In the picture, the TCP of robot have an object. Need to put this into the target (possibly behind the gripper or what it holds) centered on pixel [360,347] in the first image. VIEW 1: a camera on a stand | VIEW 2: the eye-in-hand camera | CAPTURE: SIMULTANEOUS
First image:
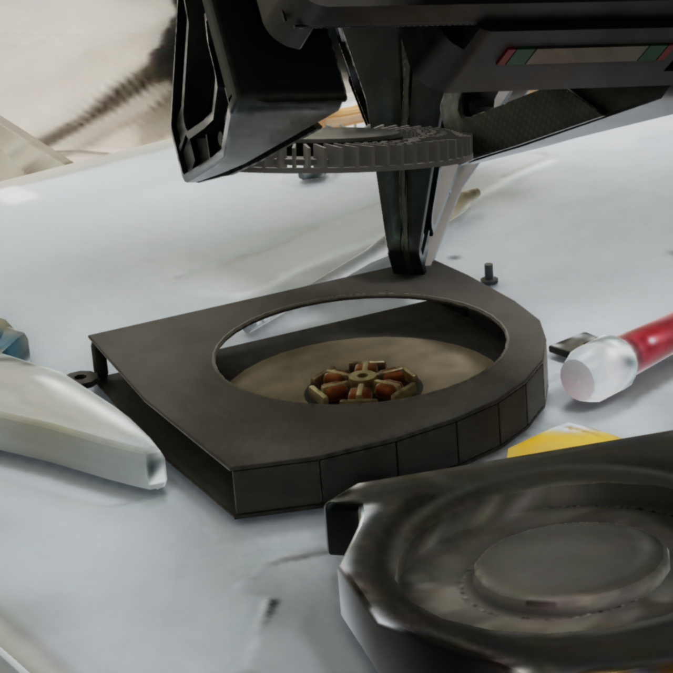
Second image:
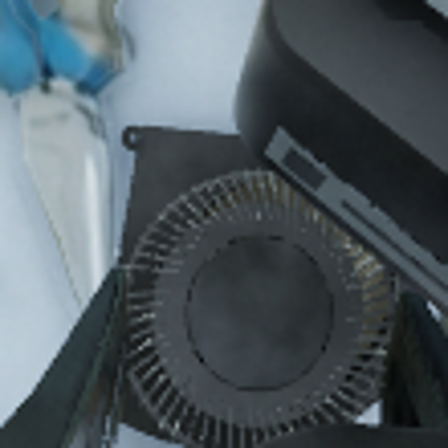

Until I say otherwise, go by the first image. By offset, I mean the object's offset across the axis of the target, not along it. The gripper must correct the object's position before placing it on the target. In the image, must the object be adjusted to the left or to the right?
To the right

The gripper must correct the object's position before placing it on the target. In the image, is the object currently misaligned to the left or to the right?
To the left

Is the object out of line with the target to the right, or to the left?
left

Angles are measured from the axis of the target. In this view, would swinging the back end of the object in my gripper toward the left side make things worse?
No

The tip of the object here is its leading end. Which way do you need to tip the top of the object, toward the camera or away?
toward

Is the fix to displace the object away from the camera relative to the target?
No

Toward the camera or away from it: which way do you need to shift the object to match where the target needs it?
Toward
